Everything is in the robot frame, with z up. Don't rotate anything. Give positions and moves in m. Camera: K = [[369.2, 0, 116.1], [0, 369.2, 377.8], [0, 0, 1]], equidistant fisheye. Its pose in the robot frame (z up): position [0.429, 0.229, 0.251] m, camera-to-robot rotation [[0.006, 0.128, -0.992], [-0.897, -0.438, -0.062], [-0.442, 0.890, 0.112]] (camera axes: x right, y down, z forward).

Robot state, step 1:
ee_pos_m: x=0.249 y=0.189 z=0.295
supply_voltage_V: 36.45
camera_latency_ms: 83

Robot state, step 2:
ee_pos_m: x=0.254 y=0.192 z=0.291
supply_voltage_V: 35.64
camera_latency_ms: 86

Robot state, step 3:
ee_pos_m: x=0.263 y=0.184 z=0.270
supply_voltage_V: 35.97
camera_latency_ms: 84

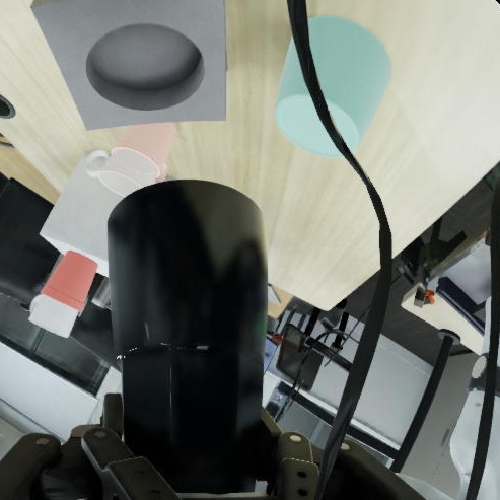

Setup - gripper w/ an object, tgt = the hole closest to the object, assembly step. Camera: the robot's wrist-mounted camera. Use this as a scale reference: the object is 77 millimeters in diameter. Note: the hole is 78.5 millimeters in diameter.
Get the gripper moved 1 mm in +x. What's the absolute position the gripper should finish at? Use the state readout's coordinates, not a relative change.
x=0.264 y=0.184 z=0.270
